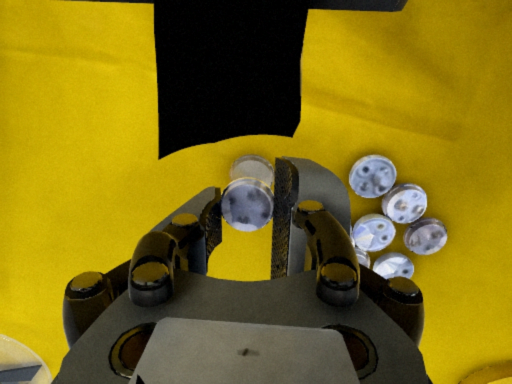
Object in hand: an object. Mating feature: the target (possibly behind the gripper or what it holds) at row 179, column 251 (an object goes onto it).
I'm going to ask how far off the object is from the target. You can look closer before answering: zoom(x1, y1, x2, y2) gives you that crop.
zoom(140, 120, 290, 270)
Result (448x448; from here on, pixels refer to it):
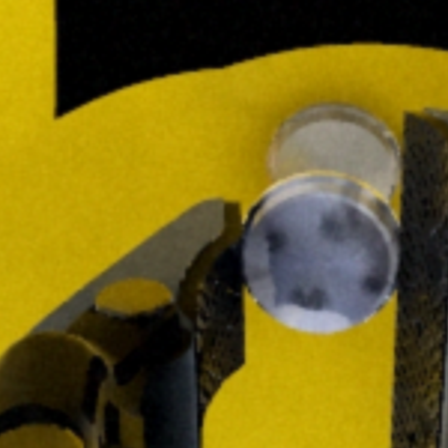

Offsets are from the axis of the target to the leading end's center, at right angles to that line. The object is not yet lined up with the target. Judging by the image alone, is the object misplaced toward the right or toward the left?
Toward the left

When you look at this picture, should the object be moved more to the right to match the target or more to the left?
right

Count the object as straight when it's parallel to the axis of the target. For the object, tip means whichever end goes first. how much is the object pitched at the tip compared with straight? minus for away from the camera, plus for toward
-8.8°

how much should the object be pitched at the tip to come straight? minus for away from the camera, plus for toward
+8.8°

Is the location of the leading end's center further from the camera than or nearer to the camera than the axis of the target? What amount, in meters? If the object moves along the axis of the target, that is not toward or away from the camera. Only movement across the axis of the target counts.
0.0047 m nearer

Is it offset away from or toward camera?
Toward

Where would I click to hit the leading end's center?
(321, 248)

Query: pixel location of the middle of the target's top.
(333, 176)

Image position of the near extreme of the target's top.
(335, 119)

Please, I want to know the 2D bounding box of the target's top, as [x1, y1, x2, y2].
[272, 119, 394, 230]

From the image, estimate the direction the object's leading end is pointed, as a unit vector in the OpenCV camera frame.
[0.01, -0.32, 0.95]

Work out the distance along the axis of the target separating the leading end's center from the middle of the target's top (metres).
0.0361

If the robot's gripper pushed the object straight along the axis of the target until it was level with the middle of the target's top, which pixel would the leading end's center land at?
(326, 153)
